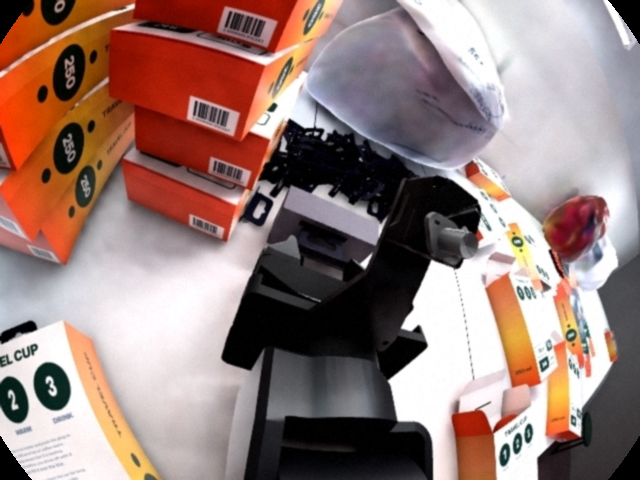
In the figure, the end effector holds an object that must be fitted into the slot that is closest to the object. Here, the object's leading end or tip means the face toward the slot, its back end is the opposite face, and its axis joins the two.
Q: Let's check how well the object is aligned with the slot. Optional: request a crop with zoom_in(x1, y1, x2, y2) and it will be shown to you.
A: zoom_in(280, 190, 380, 290)
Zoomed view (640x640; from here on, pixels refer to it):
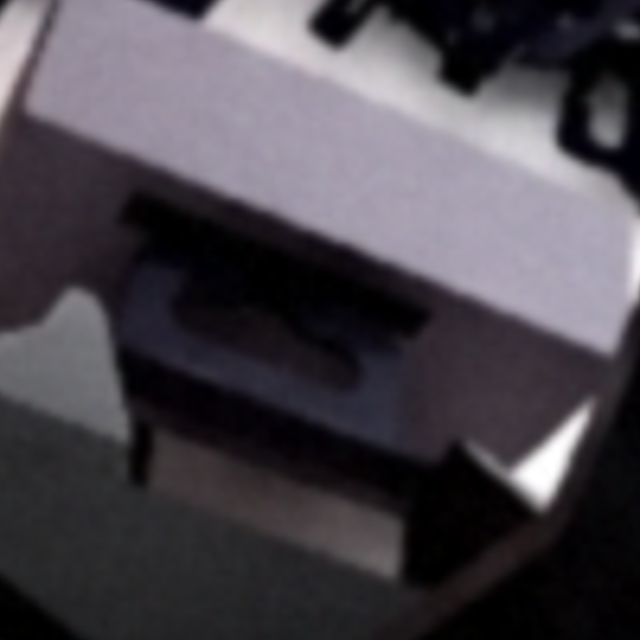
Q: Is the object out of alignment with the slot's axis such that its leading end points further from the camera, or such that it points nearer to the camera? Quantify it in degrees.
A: 1° further
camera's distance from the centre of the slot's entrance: 23.0 cm
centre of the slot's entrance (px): (277, 267)
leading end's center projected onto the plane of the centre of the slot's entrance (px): (275, 277)
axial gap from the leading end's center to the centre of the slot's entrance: 1 mm
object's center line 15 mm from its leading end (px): (260, 366)
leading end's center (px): (274, 283)
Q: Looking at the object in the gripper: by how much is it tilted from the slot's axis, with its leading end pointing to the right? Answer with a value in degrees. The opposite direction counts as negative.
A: 0
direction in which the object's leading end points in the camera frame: [0.13, -0.75, 0.64]
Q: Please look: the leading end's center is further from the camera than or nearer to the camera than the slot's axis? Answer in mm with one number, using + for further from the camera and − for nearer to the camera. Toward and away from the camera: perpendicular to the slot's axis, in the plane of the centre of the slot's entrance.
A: 2
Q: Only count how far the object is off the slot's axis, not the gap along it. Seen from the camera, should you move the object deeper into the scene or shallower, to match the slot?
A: Shallower
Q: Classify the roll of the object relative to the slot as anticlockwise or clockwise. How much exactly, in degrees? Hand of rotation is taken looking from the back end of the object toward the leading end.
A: 0°
